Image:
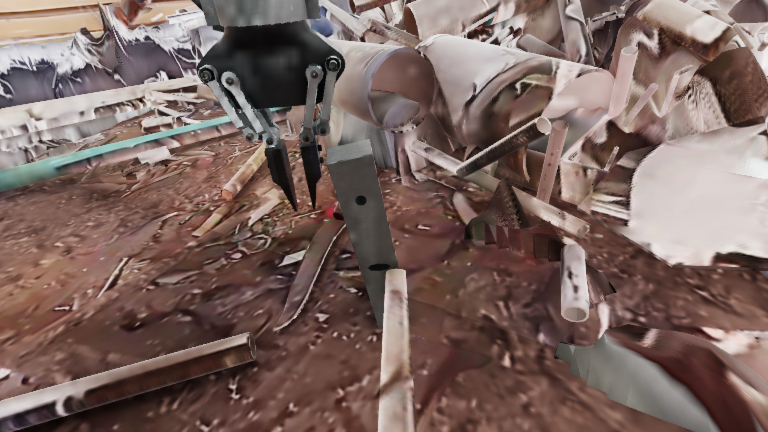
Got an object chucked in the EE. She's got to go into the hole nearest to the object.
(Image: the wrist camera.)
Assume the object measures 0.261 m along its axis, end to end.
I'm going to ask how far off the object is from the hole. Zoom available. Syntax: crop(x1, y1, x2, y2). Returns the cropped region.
crop(330, 230, 430, 330)
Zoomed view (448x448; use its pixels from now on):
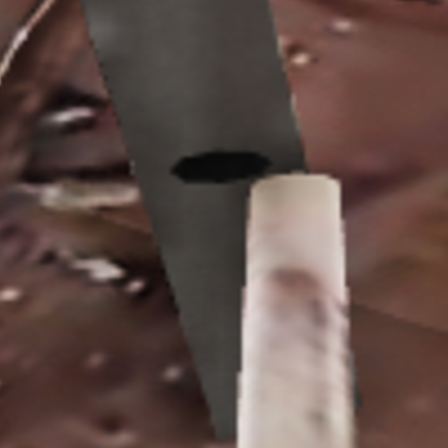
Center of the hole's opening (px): [220, 167]
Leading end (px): [294, 185]
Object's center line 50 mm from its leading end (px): [296, 360]
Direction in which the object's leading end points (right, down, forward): [0.03, -0.30, 0.95]
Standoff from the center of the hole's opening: 8.7 mm
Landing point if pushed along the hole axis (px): [287, 149]
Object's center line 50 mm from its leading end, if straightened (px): [346, 441]
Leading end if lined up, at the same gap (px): [226, 203]
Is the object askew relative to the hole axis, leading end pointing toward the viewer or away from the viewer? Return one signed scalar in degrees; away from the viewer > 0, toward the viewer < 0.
17
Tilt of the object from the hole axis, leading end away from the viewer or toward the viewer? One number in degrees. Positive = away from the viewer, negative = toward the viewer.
17
